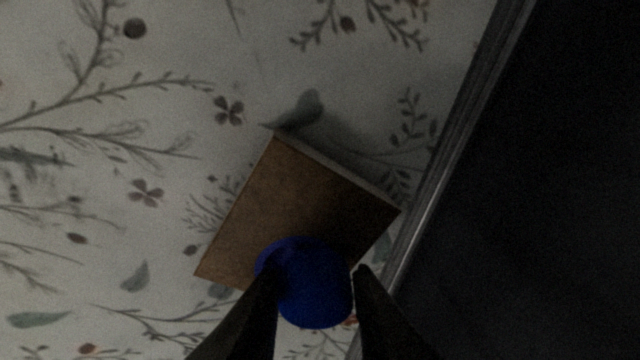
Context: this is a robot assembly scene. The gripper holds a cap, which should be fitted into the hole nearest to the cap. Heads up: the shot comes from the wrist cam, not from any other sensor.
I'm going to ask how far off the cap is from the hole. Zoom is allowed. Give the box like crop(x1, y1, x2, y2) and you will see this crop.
crop(210, 160, 410, 360)
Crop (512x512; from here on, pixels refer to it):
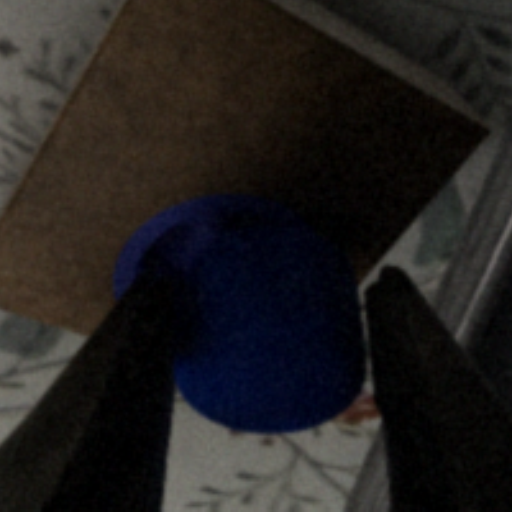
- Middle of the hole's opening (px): (223, 280)
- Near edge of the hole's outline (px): (214, 212)
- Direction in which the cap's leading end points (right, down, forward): [-0.01, -0.47, 0.88]
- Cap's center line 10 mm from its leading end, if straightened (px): (278, 335)
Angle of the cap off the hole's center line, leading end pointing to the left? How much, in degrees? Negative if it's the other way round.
-7
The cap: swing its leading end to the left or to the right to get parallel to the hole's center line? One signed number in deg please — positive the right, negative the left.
-7
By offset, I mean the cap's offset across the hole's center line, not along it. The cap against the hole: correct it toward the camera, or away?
away
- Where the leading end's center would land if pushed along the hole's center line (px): (268, 264)
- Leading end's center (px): (271, 286)
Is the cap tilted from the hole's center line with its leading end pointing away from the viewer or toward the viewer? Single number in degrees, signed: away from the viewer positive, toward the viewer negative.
-4
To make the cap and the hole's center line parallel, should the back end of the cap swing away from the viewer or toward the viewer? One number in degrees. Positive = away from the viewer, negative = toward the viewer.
-4
